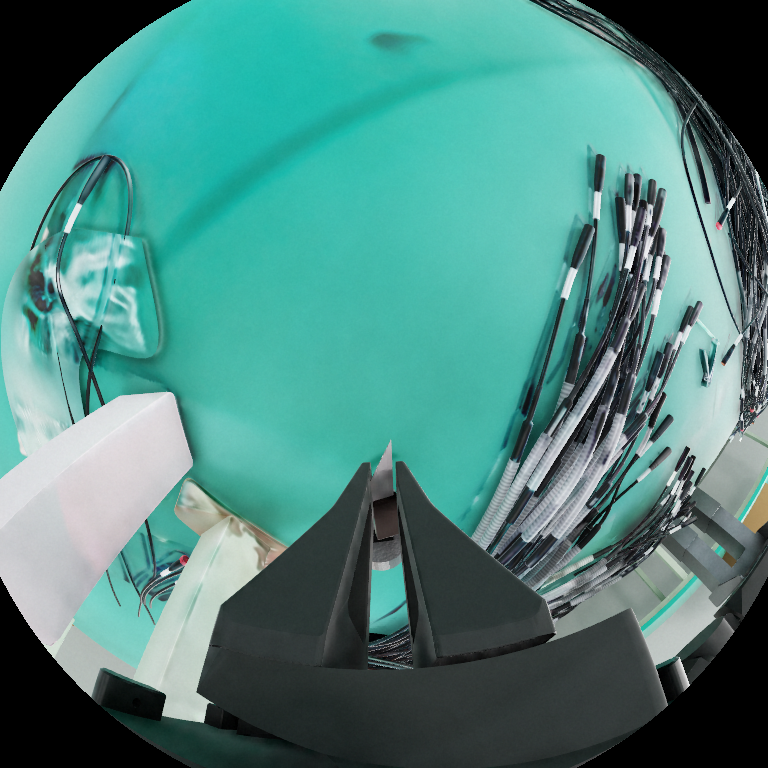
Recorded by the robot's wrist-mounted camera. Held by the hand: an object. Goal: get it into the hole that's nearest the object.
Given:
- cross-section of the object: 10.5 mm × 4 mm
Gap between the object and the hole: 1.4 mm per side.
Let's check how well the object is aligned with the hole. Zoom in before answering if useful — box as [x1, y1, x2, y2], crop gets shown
[340, 460, 440, 560]
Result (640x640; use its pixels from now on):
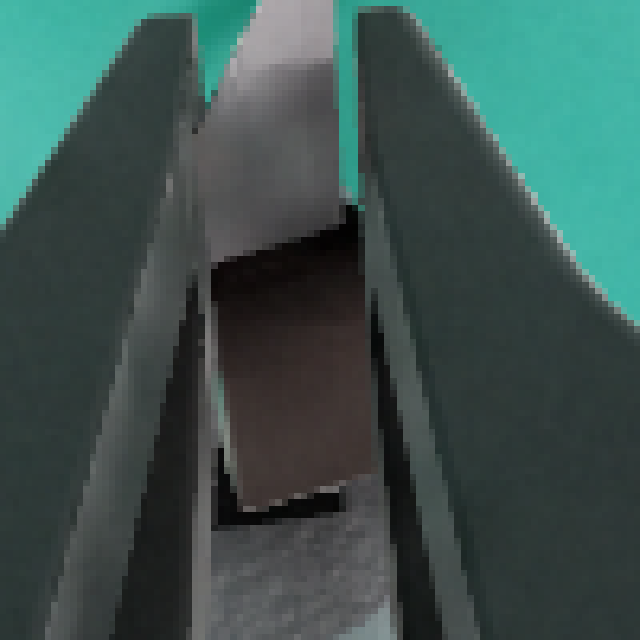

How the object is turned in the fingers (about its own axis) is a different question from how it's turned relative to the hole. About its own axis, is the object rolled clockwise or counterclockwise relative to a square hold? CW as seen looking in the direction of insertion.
counterclockwise

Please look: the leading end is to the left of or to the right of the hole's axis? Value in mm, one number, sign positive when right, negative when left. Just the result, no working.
3.7

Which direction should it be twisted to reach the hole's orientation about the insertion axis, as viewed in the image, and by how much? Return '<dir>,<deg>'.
clockwise,10.7

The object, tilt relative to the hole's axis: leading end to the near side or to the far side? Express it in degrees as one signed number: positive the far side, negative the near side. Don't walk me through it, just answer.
-4.8

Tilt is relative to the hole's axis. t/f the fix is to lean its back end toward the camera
true

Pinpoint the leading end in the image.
(304, 477)

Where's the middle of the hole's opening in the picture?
(253, 482)

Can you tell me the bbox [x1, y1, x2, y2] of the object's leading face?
[227, 434, 381, 519]

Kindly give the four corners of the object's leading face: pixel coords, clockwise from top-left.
(227, 474), (363, 434), (381, 478), (243, 519)

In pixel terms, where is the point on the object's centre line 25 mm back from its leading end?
(288, 308)

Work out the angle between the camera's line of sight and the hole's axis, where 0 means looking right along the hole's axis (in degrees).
20.8

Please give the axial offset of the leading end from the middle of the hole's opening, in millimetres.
0.9

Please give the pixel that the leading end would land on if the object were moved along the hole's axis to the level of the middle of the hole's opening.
(304, 481)

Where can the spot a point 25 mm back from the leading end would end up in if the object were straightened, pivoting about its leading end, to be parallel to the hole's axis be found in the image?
(290, 337)
